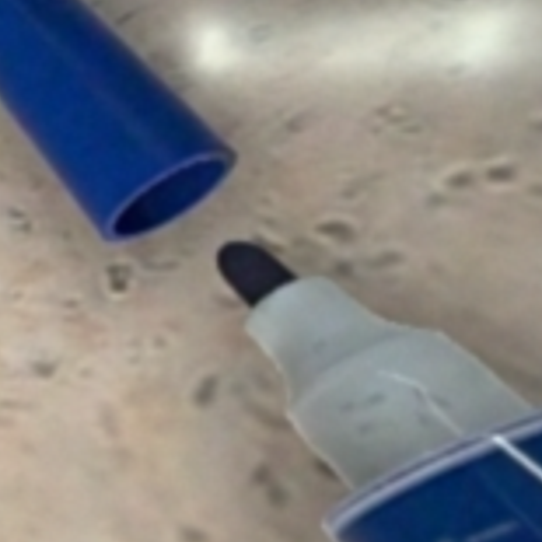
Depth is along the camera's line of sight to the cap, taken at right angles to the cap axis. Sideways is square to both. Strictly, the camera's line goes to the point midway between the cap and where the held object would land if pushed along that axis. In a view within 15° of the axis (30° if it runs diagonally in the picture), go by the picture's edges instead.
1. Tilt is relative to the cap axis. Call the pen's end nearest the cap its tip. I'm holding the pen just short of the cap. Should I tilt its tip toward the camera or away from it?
Toward the camera.
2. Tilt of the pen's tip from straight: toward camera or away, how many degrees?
Away, 13°
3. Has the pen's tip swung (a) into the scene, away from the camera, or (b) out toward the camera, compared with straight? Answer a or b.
a
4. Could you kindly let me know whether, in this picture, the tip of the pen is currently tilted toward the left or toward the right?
The tip is tilted toward the left.
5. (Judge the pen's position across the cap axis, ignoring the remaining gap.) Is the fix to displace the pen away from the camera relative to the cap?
Yes
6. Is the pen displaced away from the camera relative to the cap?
No
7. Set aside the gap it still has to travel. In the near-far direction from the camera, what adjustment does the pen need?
Move it farther from the camera.
